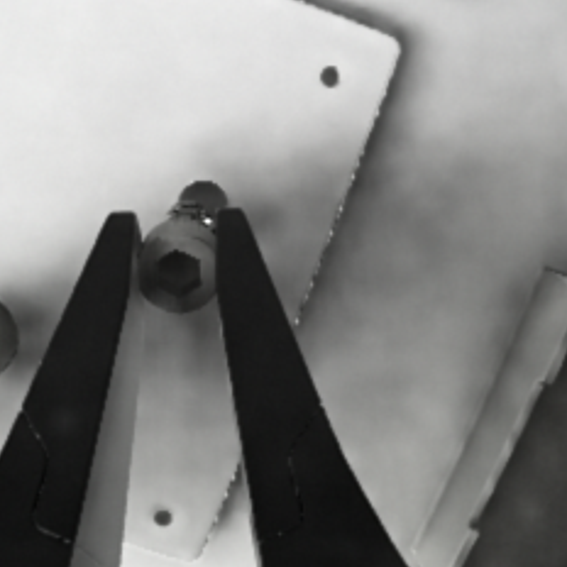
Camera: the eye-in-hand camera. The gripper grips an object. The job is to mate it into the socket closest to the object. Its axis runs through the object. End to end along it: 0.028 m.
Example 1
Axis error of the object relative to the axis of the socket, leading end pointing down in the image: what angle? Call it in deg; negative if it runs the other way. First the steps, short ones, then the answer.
Leading end at (188, 222)
20 mm back along its center line: (181, 256)
If it were straight, that would be at (183, 246)
The difference has a component of 10.4 px down in the image
At about 6.28 px/mm, that's 10.4 / 6.28 = 1.7 mm
Its back end leans asin(1.7 / 20) = 5° that way, so its leading end points up in the image
Answer: -5

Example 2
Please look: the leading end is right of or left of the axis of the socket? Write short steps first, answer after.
Leading end at (188, 222), socket at (203, 205)
Gap along the axis ≈ 0.6 mm
Pushed straight in, it lands at (188, 221)
Its miss has a component of 14.9 px left
Scale that way ≈ 5.65 px/mm
Offset = 14.9 / 5.65 = 2.6 mm
Answer: Left

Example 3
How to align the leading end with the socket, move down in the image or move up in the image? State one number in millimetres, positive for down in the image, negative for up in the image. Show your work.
Leading end at (188, 222), socket at (203, 205)
Gap along the axis ≈ 0.6 mm
Pushed straight in, it lands at (188, 221)
Its miss has a component of 15.5 px down in the image
Scale that way ≈ 5.56 px/mm
Offset = 15.5 / 5.56 = 2.8 mm
Answer: -2.8

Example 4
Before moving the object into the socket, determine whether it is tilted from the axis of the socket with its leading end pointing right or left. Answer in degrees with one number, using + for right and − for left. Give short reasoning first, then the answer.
Leading end at (188, 222)
20 mm back along its center line: (181, 256)
If it were straight, that would be at (183, 246)
The difference has a component of 2.2 px left
At about 6.43 px/mm, that's 2.2 / 6.43 = 0.3 mm
Its back end leans asin(0.3 / 20) = 1° that way, so its leading end points right
Answer: 1

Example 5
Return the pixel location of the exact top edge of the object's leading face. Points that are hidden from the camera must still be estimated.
(187, 199)

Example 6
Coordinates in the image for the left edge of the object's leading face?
(164, 221)

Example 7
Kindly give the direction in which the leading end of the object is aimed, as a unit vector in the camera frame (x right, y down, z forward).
[0.02, -0.26, 0.97]

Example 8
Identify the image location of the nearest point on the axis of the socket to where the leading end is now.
(203, 206)
